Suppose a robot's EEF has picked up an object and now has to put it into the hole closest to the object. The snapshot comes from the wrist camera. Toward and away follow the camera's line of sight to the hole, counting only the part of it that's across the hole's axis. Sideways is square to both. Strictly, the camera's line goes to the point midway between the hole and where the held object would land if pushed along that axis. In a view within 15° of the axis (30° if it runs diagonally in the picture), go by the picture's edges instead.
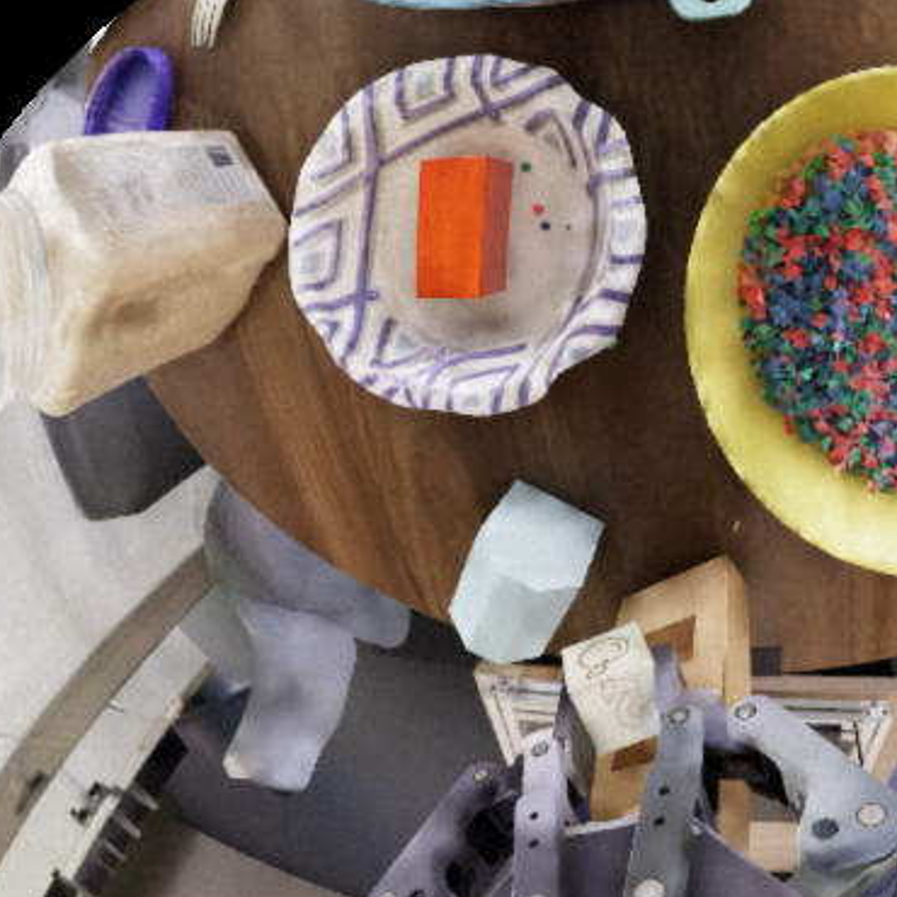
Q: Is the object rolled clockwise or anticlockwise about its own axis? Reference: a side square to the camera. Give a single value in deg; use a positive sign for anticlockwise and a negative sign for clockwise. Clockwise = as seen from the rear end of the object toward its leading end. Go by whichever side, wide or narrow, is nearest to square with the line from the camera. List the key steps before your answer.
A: Across its leading end, its midline runs from [593, 731] to [668, 703]
Square to the camera, that would run from [594, 733] to [667, 702]
So it's rolled about 4° clockwise
Final answer: -4
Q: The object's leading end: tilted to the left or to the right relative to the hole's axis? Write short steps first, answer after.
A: Leading end at [631, 718]
20 mm back along its center line: [613, 676]
If it were straight, that would be at [600, 683]
The difference has a component of 14.4 px to the right
At about 2.84 px/mm, that's 14.4 / 2.84 = 5.1 mm
Its rear end leans asin(5.1 / 20) = 15° that way, so its leading end points to the left
Final answer: Left
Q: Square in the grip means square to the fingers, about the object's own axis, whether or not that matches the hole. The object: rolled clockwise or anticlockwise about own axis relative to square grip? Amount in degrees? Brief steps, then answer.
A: Across its leading end, its midline runs from [593, 731] to [668, 703]
Square in the fingers, that would run from [593, 727] to [669, 708]
So it's rolled about 11° anticlockwise
Final answer: 11° anticlockwise
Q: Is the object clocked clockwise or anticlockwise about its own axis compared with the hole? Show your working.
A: Across its leading end, its midline runs from [593, 731] to [668, 703]
Matched to the hole, that would run from [594, 721] to [669, 713]
So it's rolled about 23° anticlockwise
Final answer: Anticlockwise
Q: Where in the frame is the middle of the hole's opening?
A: [650, 731]
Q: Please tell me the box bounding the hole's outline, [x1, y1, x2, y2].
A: [610, 690, 689, 772]
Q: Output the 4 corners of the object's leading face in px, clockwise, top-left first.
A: [589, 709], [659, 682], [678, 727], [599, 757]
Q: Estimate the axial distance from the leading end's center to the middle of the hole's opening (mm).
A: 11.7
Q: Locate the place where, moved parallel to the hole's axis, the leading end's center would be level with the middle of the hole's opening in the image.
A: [647, 736]
